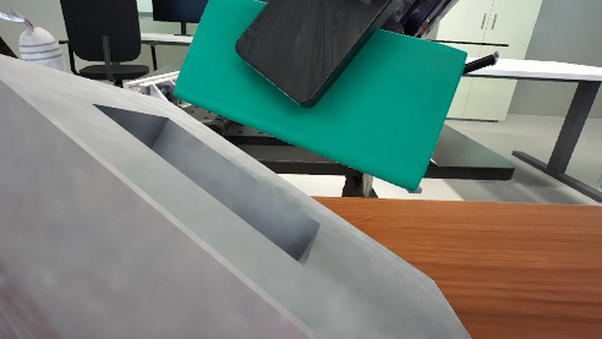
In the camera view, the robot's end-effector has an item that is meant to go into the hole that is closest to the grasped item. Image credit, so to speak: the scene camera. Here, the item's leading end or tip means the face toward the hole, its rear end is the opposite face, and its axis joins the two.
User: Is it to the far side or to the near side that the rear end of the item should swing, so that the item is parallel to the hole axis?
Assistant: Near side
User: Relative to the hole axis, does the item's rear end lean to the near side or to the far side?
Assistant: Far side
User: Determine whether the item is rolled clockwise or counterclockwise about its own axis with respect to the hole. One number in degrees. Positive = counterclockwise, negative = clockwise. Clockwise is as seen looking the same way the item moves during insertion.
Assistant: -2
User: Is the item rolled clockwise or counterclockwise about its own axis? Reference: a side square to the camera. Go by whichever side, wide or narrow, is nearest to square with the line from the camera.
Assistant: Clockwise
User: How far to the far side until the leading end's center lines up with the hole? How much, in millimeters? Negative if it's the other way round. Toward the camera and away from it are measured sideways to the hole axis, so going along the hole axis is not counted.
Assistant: +1.3
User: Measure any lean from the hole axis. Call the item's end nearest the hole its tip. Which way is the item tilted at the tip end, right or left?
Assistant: Right
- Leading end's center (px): (289, 140)
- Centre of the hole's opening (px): (215, 169)
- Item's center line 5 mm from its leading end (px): (296, 122)
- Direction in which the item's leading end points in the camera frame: [-0.35, 0.93, -0.01]
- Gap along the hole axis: 17.1 mm
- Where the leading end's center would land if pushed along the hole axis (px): (256, 195)
